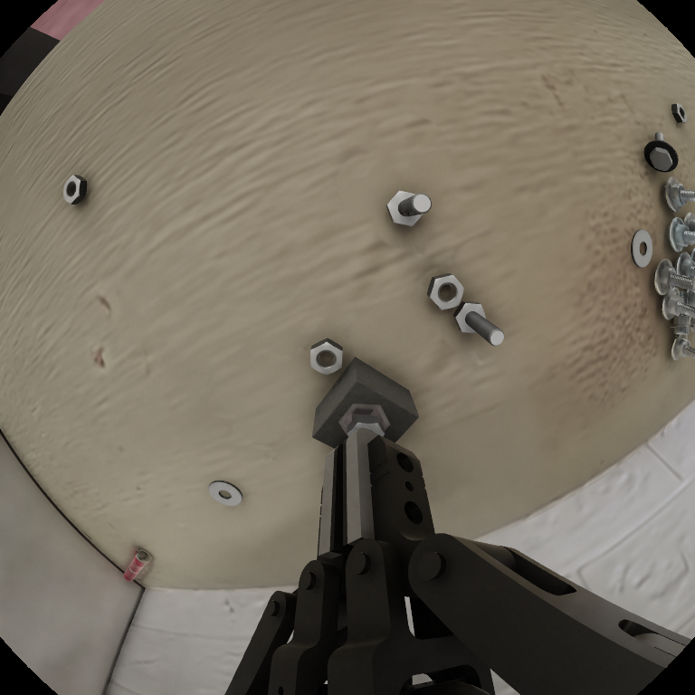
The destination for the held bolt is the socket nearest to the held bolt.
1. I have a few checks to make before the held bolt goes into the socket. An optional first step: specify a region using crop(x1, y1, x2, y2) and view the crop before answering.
crop(310, 370, 410, 470)
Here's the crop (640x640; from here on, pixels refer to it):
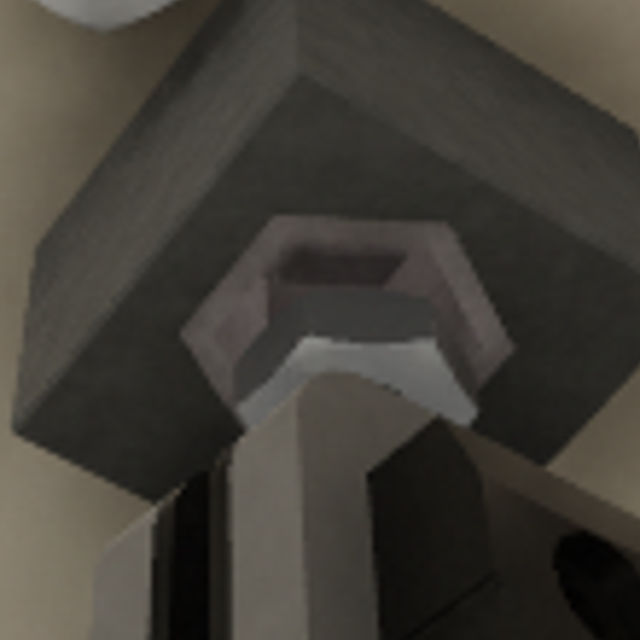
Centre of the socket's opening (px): (348, 342)
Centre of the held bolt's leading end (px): (354, 362)
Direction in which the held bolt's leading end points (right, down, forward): [-0.02, -0.54, 0.84]
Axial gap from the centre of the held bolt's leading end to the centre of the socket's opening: 2.3 mm
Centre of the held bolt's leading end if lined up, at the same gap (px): (351, 365)
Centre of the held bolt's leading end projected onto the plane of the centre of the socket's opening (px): (351, 339)
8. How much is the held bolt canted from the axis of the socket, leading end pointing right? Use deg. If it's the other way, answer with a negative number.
1
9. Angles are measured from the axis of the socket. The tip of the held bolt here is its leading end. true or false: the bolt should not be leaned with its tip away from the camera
false
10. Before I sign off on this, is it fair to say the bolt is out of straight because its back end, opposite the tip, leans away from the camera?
Yes
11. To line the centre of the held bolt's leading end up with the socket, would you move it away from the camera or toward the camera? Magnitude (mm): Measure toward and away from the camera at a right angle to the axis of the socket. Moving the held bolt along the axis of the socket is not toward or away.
Away, 0.2 mm
